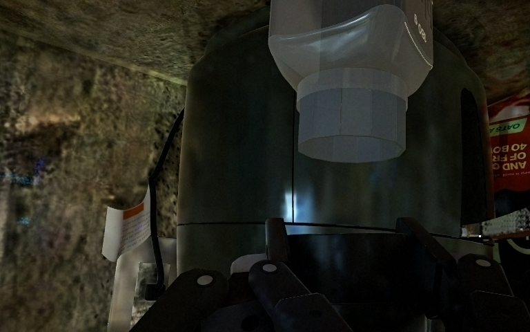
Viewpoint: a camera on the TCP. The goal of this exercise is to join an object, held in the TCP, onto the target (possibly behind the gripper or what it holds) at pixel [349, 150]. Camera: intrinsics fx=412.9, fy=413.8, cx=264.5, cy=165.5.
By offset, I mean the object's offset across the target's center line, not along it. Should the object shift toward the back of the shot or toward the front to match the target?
Toward the front

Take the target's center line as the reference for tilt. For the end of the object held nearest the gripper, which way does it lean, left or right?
right

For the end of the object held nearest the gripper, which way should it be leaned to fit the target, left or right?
left

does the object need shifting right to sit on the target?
yes

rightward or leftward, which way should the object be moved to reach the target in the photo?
rightward

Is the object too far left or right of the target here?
left
